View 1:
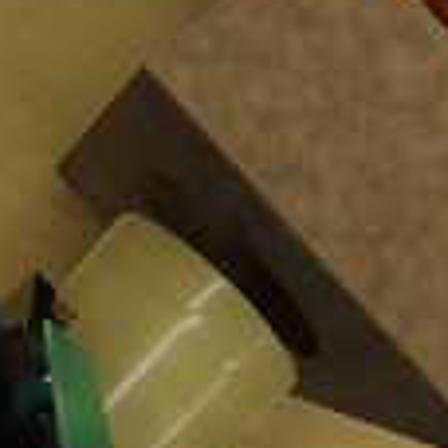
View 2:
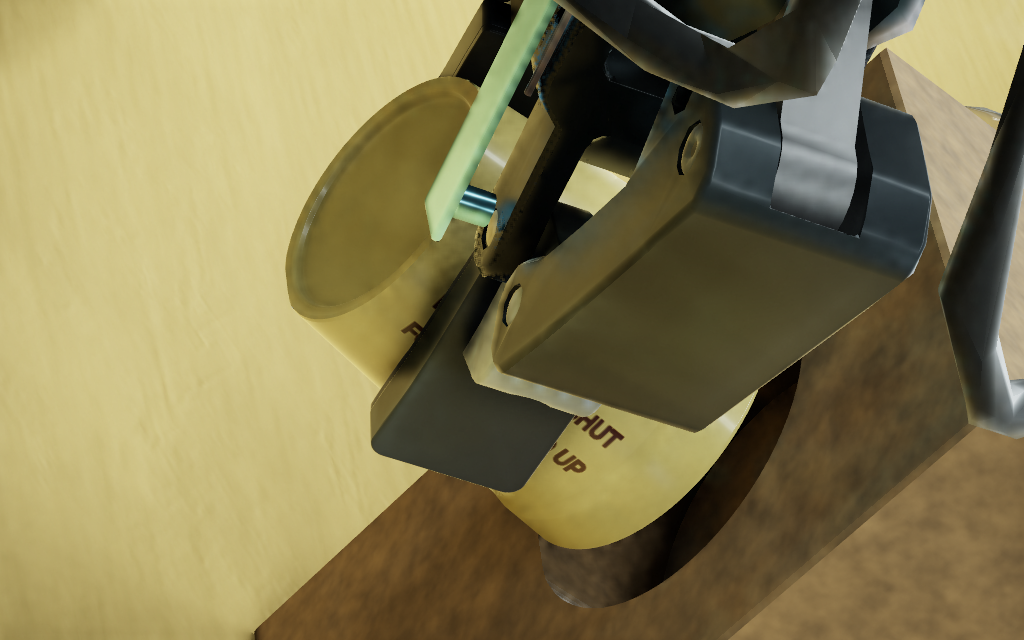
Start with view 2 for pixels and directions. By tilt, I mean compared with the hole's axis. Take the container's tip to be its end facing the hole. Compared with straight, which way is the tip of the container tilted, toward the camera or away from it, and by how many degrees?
Away from the camera, 3°
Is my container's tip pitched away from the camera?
Yes.
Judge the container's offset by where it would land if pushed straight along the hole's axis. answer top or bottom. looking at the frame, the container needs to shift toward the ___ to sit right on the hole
bottom
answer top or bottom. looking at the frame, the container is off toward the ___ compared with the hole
top
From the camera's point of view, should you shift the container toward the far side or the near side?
The far side
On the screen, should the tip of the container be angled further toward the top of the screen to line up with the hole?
Yes
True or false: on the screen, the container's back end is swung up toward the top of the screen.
True
